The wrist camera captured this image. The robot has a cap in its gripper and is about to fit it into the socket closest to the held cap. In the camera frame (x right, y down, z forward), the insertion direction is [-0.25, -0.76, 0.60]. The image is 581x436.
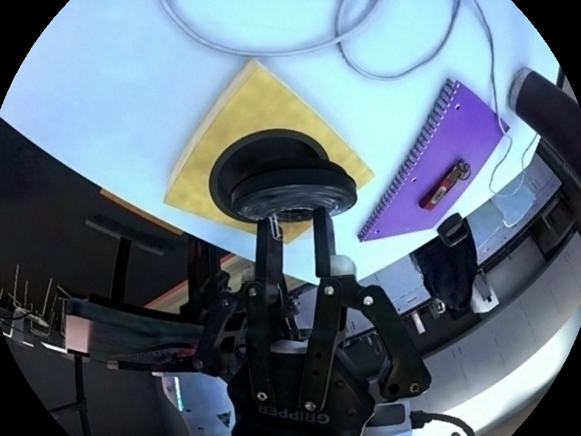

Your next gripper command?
Swing the cap's rear end 14° right and 21° closer to the camera, pivoting on its leading end. Shift the cap 14 mm left and 9 mm farther from the camera. Then push it straight in.
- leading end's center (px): (293, 185)
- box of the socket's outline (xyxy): [216, 136, 323, 219]
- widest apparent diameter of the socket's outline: 109 px
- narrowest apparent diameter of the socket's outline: 80 px
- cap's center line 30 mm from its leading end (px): (296, 231)
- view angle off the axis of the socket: 43°
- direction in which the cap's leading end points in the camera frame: [-0.06, -0.97, 0.25]
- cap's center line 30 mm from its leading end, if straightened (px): (307, 221)
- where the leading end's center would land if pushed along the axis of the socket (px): (287, 169)
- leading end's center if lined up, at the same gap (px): (276, 200)
